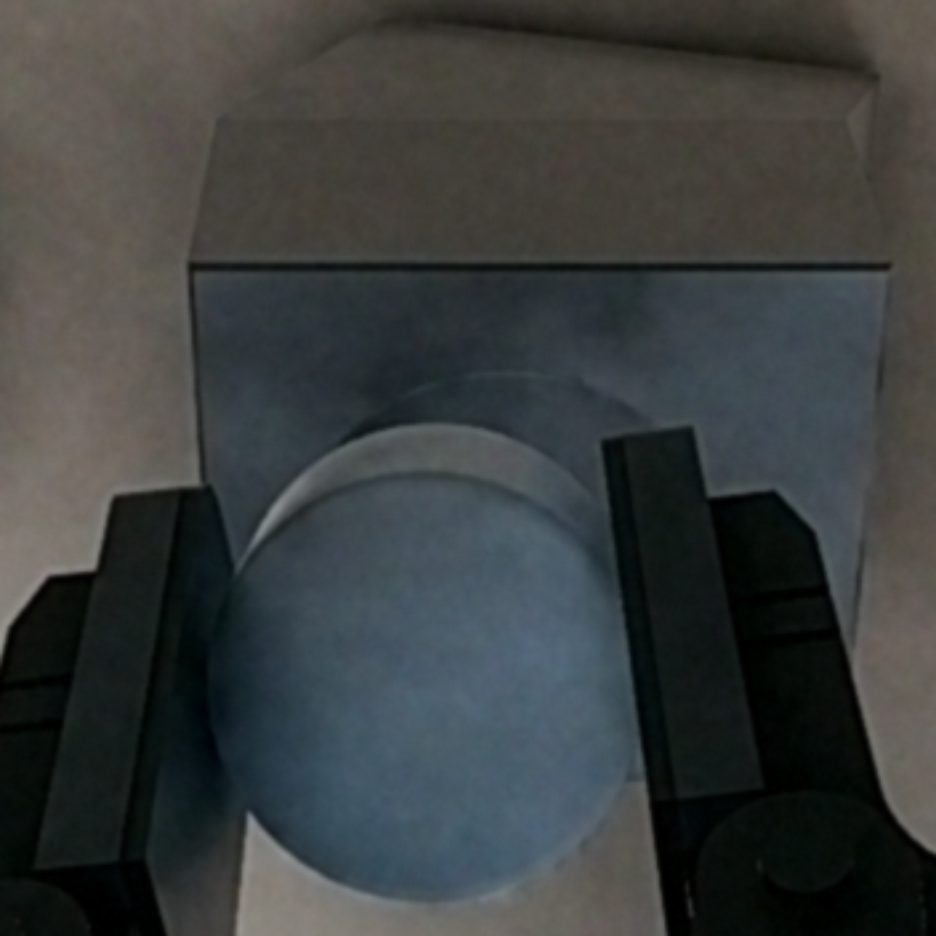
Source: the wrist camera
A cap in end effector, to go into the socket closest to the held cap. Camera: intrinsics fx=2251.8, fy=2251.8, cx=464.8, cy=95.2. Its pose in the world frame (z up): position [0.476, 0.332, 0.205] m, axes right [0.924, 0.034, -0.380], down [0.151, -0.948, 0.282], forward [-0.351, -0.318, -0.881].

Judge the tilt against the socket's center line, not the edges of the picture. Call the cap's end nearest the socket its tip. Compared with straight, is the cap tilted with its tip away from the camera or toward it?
It's tilted with its tip away from the camera.
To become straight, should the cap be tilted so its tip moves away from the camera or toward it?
It should be tilted so its tip moves toward the camera.
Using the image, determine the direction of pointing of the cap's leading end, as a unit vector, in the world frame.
[-0.32, -0.26, -0.91]
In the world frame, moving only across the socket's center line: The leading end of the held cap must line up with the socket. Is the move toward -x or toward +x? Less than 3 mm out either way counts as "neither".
+x
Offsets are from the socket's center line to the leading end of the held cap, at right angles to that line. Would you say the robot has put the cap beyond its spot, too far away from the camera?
No
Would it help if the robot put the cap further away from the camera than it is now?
Yes
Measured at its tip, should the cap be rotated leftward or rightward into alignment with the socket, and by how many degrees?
Leftward, 2°
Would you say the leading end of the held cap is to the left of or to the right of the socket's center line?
Left
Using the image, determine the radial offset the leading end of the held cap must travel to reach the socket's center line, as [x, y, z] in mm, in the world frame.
[4.8, -9.2, -3.4]
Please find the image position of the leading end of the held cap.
[438, 617]
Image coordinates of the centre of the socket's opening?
[504, 536]
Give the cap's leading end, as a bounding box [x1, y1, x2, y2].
[239, 419, 637, 812]
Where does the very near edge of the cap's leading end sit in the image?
[439, 419]
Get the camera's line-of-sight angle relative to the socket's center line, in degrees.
38 degrees
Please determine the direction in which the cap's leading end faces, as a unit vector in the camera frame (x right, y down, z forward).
[0.04, -0.06, 1.00]
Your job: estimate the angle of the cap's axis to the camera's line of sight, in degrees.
17 degrees
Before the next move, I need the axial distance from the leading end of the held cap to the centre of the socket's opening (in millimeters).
21.8 mm
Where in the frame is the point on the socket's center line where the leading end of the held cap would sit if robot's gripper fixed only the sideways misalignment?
[509, 716]
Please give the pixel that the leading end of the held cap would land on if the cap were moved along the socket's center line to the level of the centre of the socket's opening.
[439, 444]
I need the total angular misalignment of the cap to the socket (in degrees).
23 degrees
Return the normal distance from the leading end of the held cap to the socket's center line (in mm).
10.9 mm
